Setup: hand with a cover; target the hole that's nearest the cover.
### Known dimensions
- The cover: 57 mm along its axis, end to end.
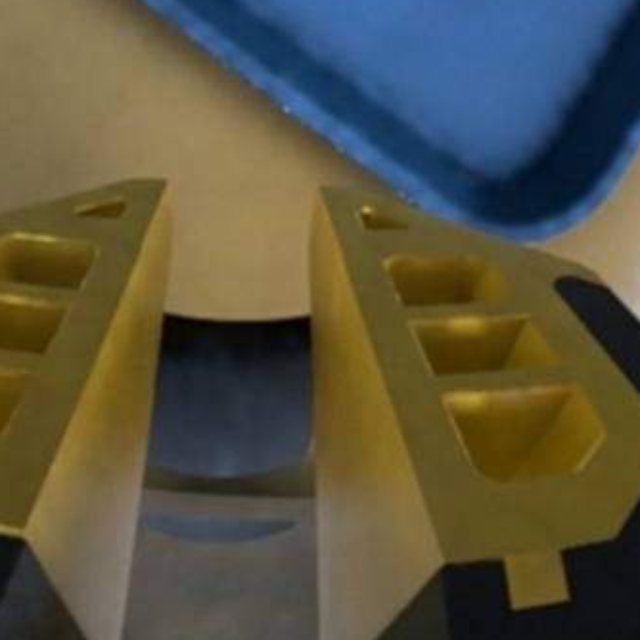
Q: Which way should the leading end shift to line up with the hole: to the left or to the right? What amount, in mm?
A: 0.3 mm right
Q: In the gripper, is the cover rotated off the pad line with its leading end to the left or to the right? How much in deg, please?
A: 1 degree left
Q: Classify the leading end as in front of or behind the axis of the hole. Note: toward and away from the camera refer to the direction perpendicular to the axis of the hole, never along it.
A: Behind
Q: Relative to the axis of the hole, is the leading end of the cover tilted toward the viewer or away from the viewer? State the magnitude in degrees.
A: 16 degrees away
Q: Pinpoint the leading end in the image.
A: (210, 462)
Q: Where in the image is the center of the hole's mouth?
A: (207, 529)
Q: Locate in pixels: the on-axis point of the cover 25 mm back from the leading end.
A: (213, 414)
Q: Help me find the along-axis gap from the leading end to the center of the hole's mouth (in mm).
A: 23.6
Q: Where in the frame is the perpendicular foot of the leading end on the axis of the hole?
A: (211, 471)
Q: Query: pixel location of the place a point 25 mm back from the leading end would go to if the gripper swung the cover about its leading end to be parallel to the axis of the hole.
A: (214, 381)
